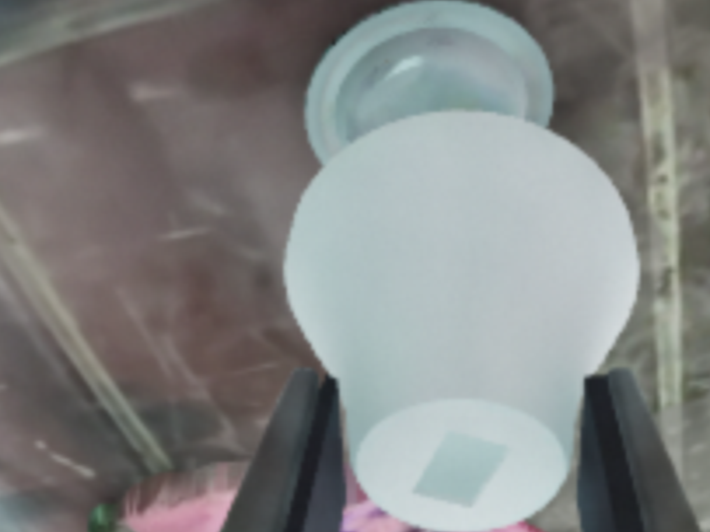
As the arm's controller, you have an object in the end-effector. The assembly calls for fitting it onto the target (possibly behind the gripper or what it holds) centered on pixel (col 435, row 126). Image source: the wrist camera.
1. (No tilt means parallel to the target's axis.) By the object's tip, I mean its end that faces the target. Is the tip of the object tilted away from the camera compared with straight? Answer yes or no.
yes
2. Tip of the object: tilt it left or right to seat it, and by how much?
Left by 8°
